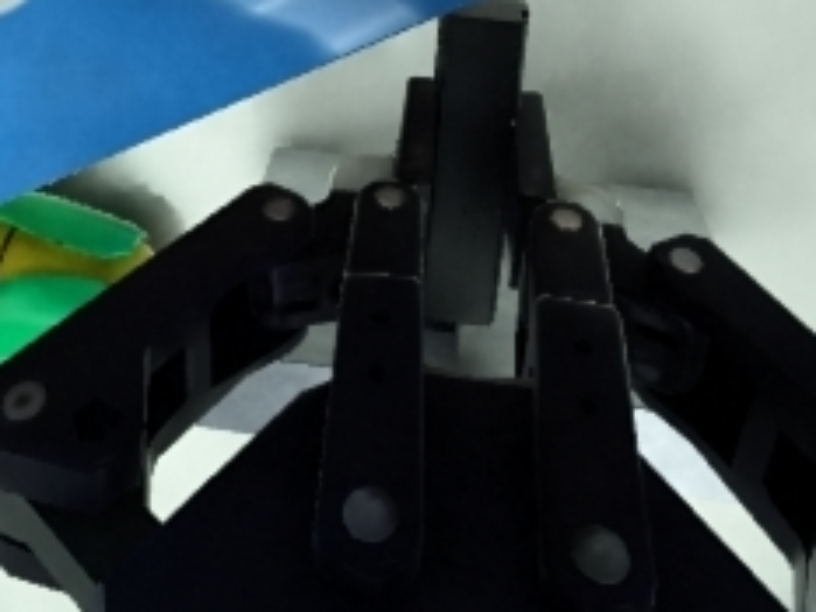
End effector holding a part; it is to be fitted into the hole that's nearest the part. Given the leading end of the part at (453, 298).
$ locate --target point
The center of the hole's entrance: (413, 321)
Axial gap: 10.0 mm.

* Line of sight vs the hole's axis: 50 degrees
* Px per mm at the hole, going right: 4.4
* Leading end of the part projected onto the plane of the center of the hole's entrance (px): (449, 336)

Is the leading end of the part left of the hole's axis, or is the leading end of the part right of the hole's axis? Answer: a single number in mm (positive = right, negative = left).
8.6

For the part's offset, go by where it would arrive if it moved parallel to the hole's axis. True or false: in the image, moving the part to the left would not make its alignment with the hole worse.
True

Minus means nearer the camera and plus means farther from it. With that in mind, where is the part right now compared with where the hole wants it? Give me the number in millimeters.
-2.8 mm

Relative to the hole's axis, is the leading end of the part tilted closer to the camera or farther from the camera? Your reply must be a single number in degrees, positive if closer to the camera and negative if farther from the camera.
3

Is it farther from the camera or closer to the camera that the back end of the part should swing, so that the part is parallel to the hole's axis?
Closer

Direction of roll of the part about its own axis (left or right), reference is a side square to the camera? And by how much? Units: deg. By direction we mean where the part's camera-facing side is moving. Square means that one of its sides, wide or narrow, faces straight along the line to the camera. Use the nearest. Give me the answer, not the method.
Right, 2 degrees

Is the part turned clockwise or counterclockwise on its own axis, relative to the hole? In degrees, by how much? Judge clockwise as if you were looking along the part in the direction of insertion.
Clockwise, 2 degrees
